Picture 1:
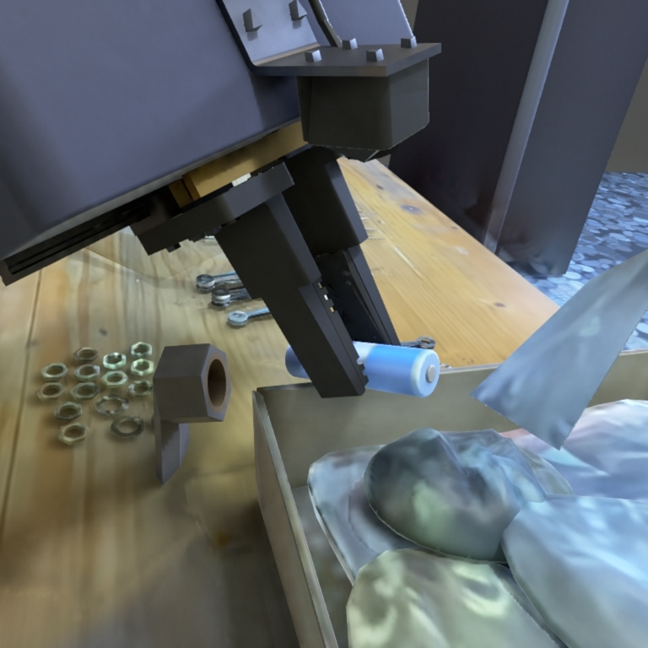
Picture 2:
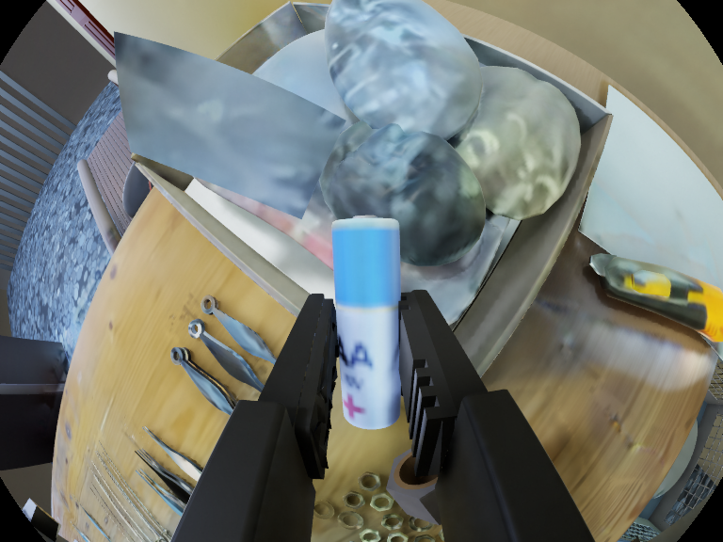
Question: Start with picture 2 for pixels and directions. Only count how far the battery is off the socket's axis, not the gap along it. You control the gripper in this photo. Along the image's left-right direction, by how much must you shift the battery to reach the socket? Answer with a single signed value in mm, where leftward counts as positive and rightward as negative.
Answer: -4.8 mm

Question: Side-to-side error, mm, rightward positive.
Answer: -4.8 mm

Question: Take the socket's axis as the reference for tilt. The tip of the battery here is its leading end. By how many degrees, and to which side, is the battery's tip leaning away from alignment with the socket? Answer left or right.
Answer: 24 degrees, left

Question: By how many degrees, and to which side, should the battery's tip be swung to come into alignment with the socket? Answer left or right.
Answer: 24 degrees, right

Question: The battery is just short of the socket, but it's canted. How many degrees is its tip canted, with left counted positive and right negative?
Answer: +24°

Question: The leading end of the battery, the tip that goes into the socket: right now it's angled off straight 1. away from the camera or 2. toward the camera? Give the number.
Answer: 1

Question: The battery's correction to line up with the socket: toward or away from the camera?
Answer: Away

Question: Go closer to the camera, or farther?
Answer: Farther.

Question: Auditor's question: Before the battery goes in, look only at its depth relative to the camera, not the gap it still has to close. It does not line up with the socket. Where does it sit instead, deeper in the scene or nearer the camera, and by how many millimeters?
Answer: Nearer the camera, 5.9 mm
